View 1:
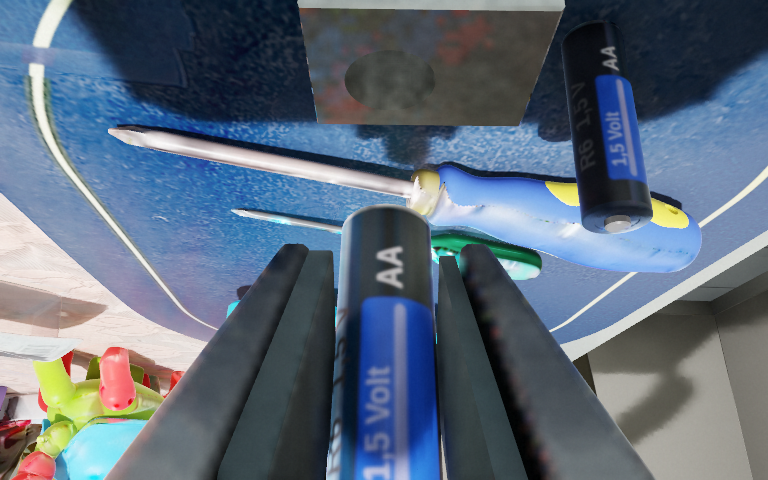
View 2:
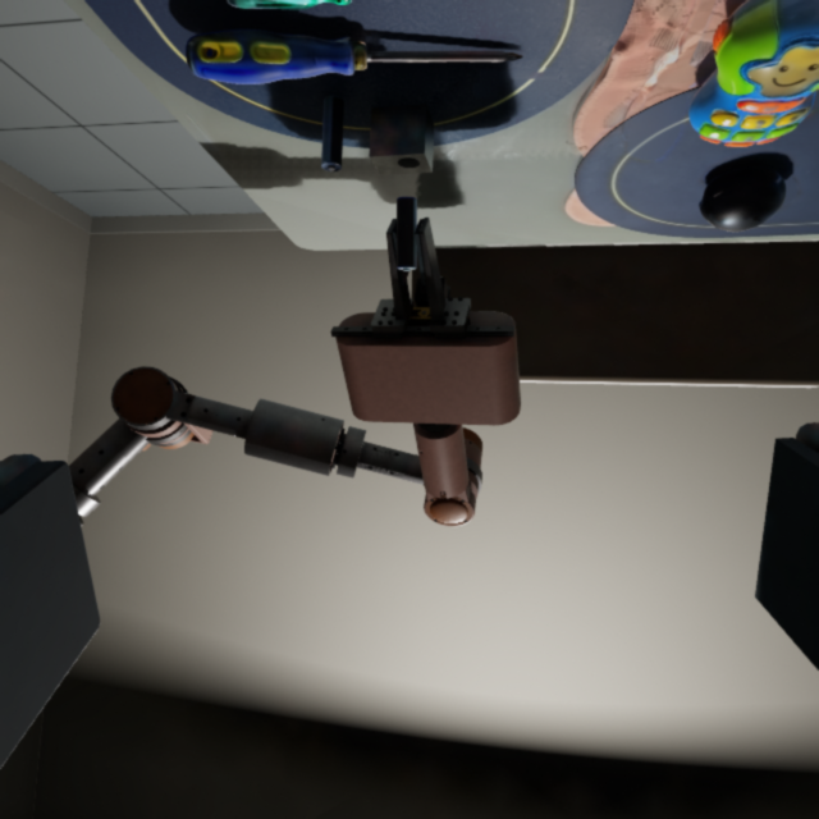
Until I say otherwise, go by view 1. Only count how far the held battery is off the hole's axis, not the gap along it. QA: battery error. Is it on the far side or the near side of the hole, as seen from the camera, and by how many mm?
Far side, 2.5 mm

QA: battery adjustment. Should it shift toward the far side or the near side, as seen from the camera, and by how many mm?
Near side, 2.5 mm

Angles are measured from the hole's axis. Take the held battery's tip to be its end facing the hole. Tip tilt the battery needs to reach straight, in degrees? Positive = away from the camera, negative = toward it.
-11.8°
